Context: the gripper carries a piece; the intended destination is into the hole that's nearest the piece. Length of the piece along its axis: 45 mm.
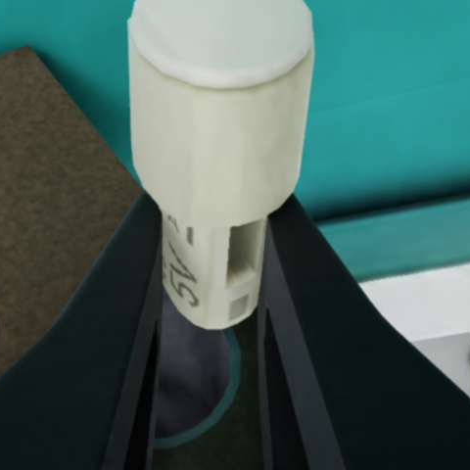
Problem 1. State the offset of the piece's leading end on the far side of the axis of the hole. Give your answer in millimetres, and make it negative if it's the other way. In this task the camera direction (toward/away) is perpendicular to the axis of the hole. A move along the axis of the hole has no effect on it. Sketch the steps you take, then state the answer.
Leading end at (209, 283), hole at (152, 361)
Gap along the axis ≈ 21.7 mm
Pushed straight in, it lands at (205, 375)
Its miss has a component of 14.5 px toward the camera
Scale that way ≈ 6.46 px/mm
Offset = 14.5 / 6.46 = 2.2 mm
So: -2.2

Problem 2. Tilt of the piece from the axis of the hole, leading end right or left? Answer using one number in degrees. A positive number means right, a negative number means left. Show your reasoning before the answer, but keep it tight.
Leading end at (209, 283)
30 mm back along its center line: (217, 116)
If it were straight, that would be at (215, 116)
The difference has a component of 1.3 px right
At about 8.93 px/mm, that's 1.3 / 8.93 = 0.1 mm
Its rear end leans asin(0.1 / 30) = 0° that way
So: 0

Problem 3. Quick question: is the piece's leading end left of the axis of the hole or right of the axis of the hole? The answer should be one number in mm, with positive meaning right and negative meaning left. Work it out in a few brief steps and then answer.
Leading end at (209, 283), hole at (152, 361)
Gap along the axis ≈ 21.7 mm
Pushed straight in, it lands at (205, 375)
Its miss has a component of 52.8 px right
Scale that way ≈ 6.84 px/mm
Offset = 52.8 / 6.84 = 7.7 mm
So: 7.7

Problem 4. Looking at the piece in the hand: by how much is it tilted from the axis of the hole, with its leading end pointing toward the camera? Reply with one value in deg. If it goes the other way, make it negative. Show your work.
Leading end at (209, 283)
30 mm back along its center line: (217, 116)
If it were straight, that would be at (215, 116)
The difference has a component of 0.1 px away from the camera
At about 6.3 px/mm, that's 0.1 / 6.3 = 0.0 mm
Its rear end leans asin(0.0 / 30) = 0° that way
So: 0
